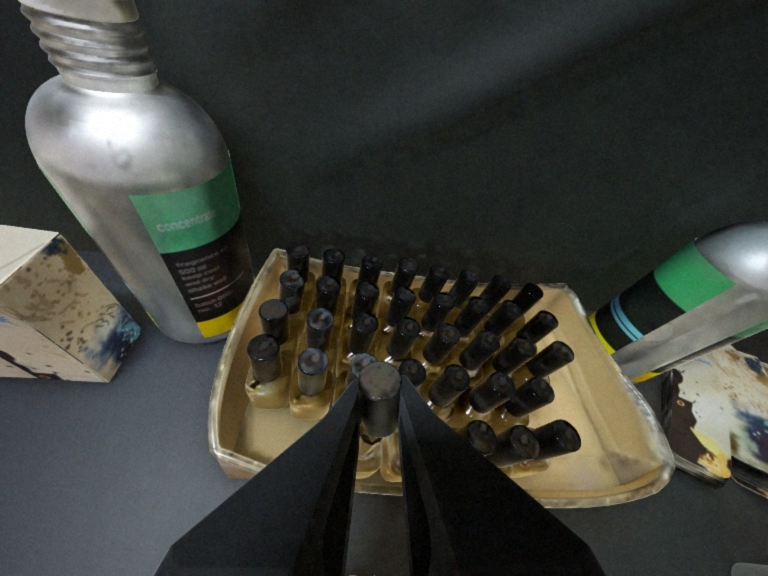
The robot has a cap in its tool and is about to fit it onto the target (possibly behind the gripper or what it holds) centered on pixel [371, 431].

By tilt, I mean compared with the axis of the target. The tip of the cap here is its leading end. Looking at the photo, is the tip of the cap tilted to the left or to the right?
To the right.
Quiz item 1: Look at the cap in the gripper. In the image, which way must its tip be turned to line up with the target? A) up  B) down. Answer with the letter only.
A
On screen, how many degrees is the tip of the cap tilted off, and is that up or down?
10.4°, down
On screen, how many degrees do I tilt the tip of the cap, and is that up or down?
10.4°, up
